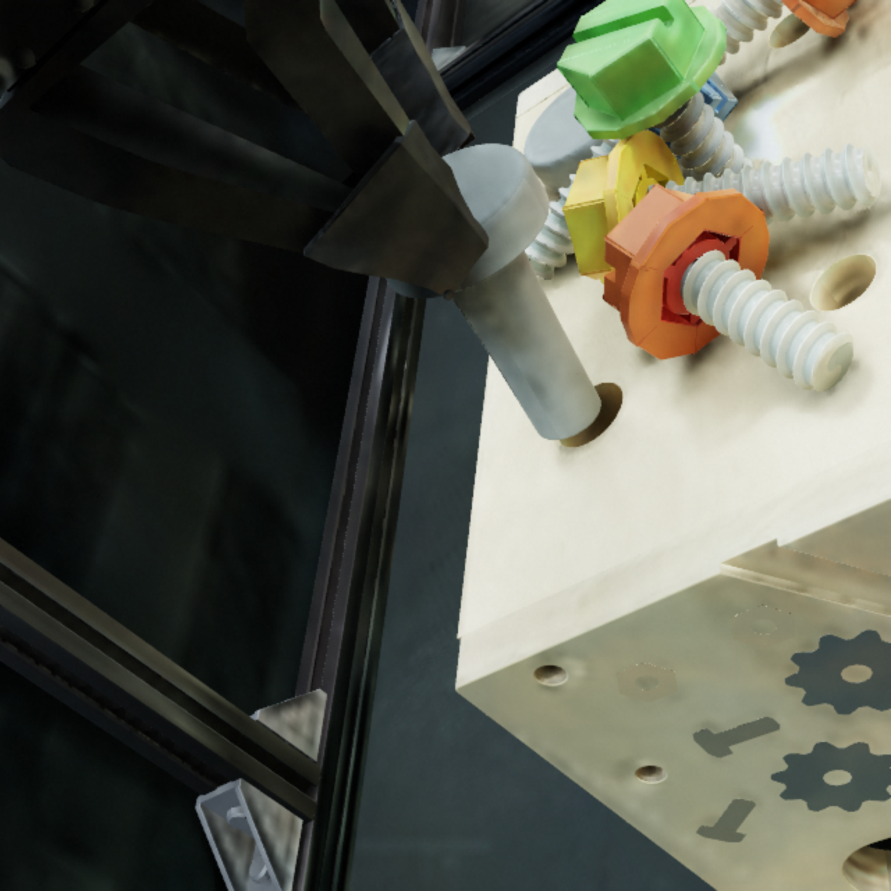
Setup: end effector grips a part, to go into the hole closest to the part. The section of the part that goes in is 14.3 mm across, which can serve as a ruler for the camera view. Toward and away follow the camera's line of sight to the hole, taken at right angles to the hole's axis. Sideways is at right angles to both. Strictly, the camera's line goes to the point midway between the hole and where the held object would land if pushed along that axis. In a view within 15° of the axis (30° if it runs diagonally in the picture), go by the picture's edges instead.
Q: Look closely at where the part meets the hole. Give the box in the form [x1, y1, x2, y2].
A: [360, 220, 660, 520]
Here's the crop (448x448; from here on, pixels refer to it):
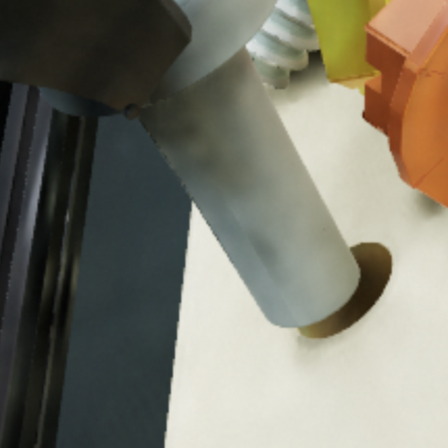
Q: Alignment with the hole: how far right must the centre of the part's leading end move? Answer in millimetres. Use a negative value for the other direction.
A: 3.1
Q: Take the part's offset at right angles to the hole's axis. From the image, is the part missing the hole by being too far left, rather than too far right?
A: Yes
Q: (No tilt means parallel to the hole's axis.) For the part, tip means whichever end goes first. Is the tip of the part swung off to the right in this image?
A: No.
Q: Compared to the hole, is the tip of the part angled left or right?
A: Left.
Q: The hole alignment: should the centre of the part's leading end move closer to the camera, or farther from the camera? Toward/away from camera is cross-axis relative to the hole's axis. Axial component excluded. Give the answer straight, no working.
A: farther
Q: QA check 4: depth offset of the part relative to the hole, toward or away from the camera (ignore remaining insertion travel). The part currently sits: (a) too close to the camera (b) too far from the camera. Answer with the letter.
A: a
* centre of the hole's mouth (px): (342, 289)
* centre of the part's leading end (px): (311, 291)
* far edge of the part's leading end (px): (290, 269)
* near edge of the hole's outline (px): (366, 313)
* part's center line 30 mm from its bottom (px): (214, 122)
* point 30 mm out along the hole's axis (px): (202, 148)
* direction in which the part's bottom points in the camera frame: [0.45, 0.70, 0.56]
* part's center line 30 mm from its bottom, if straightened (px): (167, 149)
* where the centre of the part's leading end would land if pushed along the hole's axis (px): (332, 312)
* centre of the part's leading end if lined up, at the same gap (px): (322, 269)
